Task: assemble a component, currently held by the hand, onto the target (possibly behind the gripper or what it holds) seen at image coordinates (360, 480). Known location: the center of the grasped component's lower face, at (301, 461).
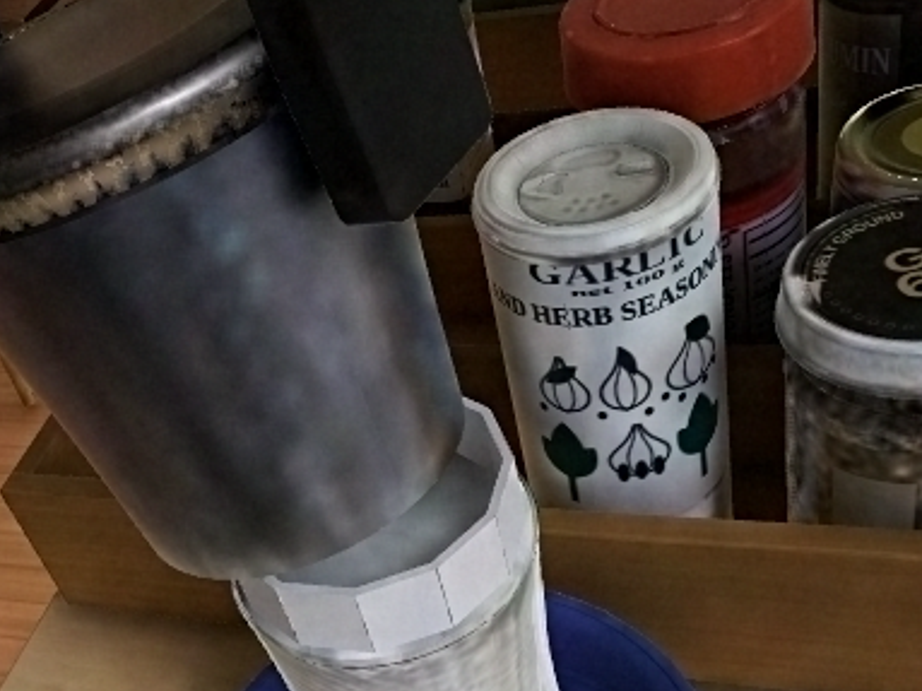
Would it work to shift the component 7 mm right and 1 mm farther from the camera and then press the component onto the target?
No. Swing the component's top 5° right and 9° closer to the camera, pivoting on its leading end. Then make that move, and slide it straight on.
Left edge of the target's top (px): (217, 530)
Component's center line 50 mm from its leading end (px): (142, 138)
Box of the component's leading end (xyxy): [147, 360, 465, 581]
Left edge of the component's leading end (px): (147, 530)
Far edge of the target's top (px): (327, 392)
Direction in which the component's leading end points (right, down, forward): [0.39, 0.74, 0.54]
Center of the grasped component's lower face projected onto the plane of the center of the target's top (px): (315, 499)
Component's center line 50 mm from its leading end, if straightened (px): (183, 147)
